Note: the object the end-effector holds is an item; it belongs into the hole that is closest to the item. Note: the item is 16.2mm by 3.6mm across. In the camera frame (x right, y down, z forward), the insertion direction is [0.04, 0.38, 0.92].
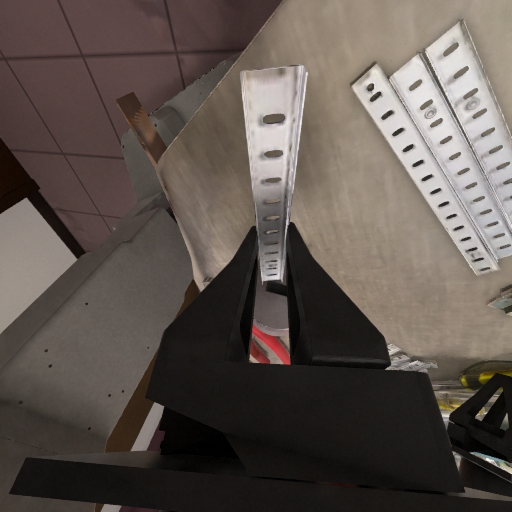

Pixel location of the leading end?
x=272, y=281
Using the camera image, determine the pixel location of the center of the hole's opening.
x=280, y=289
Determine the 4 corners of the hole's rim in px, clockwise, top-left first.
x=269, y=281, x=293, y=287, x=291, y=297, x=266, y=290
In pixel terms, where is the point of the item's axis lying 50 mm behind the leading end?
x=272, y=255
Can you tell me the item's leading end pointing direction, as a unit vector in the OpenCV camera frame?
[0.06, 0.42, 0.91]
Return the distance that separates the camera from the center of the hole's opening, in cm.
21.8 cm
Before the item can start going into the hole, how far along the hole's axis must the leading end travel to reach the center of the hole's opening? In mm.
Hard to tell from this far: roughly 12 to 35 mm. A closer look would settle it.
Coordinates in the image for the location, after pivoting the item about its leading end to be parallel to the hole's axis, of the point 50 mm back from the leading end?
x=273, y=258
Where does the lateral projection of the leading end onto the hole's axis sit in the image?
x=281, y=284
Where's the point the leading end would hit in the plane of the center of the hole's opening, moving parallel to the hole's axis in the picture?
x=271, y=287
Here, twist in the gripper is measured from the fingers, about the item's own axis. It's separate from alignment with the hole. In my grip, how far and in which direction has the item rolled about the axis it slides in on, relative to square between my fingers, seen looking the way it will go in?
7.8° counterclockwise
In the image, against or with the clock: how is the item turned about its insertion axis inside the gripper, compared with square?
against the clock
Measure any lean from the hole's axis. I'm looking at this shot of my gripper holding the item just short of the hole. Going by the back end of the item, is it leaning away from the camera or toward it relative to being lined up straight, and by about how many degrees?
Away from the camera, 2.1°
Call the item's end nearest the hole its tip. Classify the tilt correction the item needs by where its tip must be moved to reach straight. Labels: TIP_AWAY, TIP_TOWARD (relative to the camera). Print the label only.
TIP_AWAY
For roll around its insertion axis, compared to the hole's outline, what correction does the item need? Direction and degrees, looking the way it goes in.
Clockwise 20.9°
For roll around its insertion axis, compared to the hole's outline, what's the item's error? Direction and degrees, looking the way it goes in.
Counterclockwise 20.9°
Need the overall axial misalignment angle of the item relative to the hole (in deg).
2.5°
